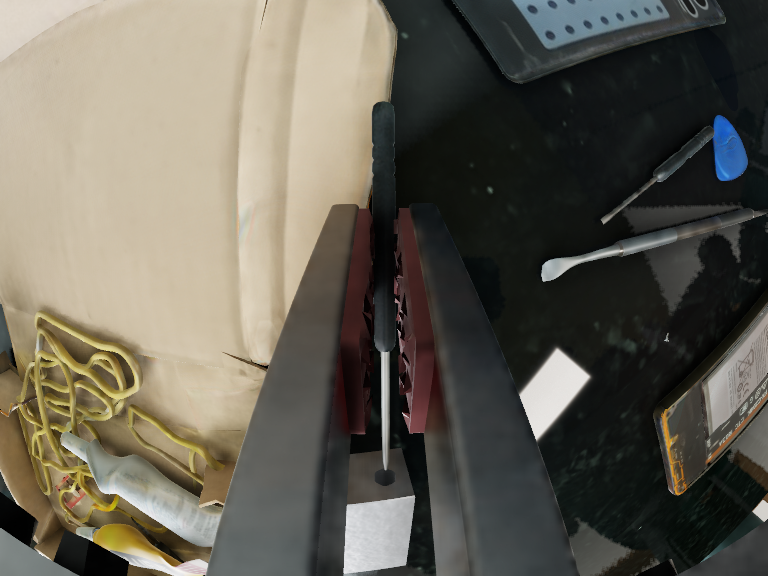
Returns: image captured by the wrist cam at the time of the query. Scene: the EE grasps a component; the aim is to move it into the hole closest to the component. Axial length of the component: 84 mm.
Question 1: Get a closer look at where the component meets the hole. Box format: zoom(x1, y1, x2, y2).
zoom(290, 360, 450, 520)
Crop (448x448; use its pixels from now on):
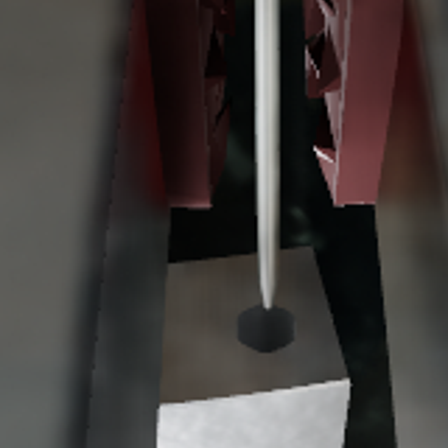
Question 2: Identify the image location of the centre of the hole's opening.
(266,327)
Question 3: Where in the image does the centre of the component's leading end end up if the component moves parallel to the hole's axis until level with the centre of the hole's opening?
(268,312)
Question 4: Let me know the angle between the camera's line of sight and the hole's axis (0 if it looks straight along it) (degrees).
34 deg
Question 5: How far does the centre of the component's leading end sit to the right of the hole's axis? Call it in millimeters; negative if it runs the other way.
0.2
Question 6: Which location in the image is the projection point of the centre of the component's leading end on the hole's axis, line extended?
(266,321)
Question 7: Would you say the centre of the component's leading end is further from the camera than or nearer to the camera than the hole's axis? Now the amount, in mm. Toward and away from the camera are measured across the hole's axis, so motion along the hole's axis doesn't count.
Further, 1.7 mm
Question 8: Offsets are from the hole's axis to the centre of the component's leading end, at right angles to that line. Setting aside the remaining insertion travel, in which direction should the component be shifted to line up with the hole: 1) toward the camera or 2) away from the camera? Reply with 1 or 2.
1
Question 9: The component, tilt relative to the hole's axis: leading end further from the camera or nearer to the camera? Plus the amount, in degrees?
Nearer, 17 deg
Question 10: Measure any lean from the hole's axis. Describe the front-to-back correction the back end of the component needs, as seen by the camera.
Leaning toward the camera
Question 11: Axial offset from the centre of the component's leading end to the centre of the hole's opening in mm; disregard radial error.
1.0 mm
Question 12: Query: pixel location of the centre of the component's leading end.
(268,306)
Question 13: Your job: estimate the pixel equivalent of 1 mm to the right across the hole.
11.4
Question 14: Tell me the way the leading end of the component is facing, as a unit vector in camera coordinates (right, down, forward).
[0.01, 0.99, 0.16]
